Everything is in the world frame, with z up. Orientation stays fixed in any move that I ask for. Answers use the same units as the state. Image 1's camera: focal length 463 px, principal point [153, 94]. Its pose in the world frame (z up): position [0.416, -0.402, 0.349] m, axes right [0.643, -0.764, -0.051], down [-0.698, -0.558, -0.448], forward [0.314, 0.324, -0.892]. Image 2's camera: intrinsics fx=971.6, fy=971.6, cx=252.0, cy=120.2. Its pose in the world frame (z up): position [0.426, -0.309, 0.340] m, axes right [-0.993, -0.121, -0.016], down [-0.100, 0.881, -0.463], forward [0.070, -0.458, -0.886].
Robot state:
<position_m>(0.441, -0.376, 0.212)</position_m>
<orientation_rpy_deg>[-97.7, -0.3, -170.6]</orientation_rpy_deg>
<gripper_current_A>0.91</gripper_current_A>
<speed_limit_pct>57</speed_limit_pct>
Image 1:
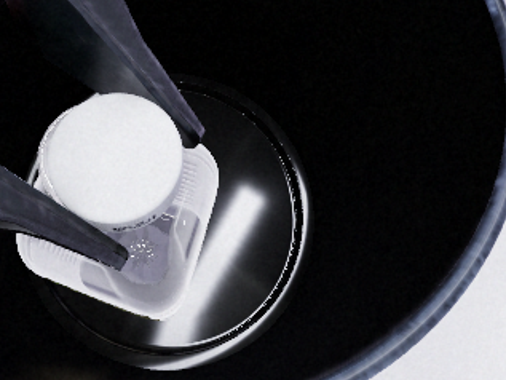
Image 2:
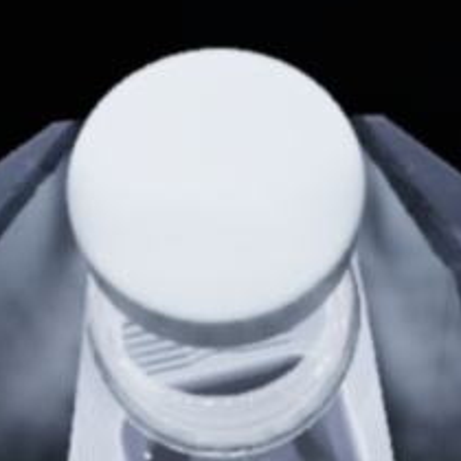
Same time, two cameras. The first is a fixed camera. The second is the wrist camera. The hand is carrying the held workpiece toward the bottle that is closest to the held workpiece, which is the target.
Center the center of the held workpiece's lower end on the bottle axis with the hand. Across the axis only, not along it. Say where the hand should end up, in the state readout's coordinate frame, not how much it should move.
(0.440, -0.366, 0.212)

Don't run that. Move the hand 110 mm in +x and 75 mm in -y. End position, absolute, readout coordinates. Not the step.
(0.551, -0.451, 0.212)

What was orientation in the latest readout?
[-97.7, -0.3, -170.6]
